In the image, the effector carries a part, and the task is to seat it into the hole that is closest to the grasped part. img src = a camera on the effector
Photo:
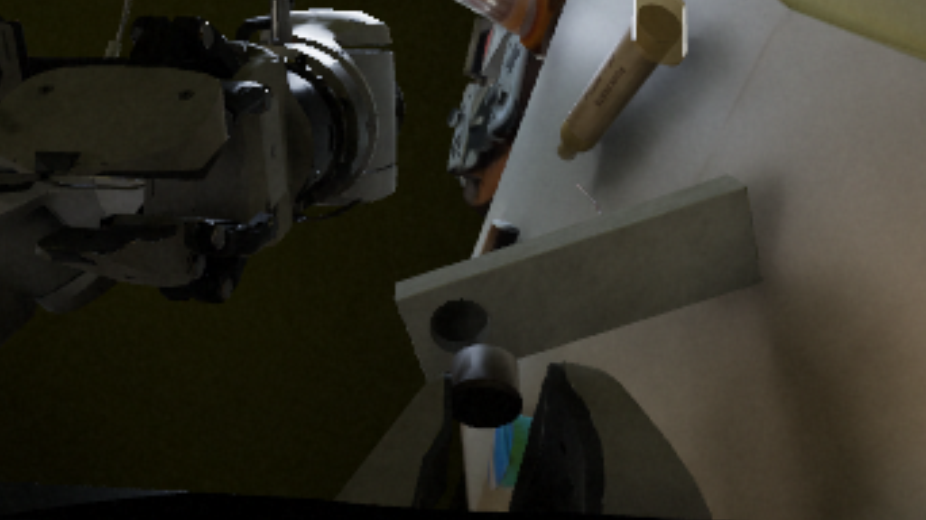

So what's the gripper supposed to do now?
Tilt the part's rear end 10° right and 21° towards the camera, pivoting on its leading end. Move the part 4 mm left and 4 mm away from the camera. Then push it straight in.
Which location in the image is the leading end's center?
(484, 366)
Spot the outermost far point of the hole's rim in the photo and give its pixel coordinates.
(465, 353)
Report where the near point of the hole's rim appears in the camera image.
(455, 299)
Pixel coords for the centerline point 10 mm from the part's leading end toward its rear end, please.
(483, 404)
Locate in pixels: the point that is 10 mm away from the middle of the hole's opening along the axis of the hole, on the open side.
(463, 345)
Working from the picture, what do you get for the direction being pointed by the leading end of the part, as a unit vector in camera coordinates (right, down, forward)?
[0.07, -0.70, 0.71]
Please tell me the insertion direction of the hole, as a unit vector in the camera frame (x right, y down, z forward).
[-0.05, -0.38, 0.92]
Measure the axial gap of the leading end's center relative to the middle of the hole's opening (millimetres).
28 mm
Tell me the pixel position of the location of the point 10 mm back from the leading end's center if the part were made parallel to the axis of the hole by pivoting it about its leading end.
(489, 391)
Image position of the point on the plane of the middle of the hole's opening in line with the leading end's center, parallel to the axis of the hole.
(473, 310)
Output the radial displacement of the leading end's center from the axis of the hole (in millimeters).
6 mm
